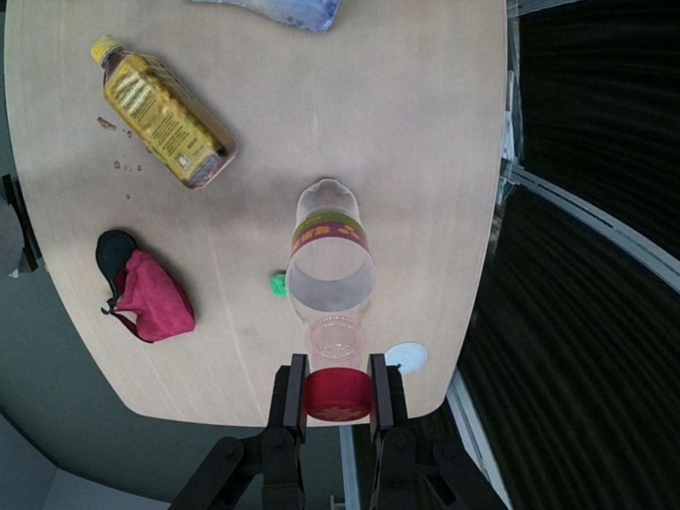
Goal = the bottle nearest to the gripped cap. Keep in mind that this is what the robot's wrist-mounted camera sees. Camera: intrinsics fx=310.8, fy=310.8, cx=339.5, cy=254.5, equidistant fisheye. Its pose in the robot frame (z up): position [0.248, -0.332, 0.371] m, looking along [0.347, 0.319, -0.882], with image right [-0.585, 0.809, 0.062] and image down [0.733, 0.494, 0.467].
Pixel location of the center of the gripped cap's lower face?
(338, 380)
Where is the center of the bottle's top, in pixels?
(336, 362)
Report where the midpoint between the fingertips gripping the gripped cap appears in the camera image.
(338, 375)
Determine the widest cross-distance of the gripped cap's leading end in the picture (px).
64 px
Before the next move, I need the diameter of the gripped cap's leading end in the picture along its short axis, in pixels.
26 px
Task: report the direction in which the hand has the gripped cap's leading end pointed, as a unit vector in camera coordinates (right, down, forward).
[0.00, -0.68, 0.73]
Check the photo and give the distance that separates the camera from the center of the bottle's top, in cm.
15.3 cm
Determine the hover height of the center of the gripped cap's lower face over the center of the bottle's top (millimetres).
11.4 mm
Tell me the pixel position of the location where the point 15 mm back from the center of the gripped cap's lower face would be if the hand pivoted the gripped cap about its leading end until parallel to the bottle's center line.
(340, 407)
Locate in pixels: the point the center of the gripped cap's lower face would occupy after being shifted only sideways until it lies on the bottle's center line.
(338, 380)
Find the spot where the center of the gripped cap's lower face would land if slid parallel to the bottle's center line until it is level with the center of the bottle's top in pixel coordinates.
(337, 363)
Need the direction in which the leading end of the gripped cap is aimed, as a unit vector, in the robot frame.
[-0.24, -0.10, -0.97]
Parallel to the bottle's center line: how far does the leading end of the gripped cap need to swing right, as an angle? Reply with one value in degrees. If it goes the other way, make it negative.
-4
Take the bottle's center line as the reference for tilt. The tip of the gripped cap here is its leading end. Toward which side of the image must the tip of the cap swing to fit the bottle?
Left
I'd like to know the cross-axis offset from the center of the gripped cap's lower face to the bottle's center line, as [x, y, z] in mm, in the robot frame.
[-0.2, -0.2, 0.0]
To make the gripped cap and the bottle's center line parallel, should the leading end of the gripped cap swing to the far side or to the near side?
far side
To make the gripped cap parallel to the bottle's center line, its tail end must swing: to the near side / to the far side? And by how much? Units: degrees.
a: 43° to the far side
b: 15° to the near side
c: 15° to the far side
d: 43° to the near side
b
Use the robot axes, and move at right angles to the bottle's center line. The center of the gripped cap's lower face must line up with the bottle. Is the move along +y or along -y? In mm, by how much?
-y, 0.2 mm
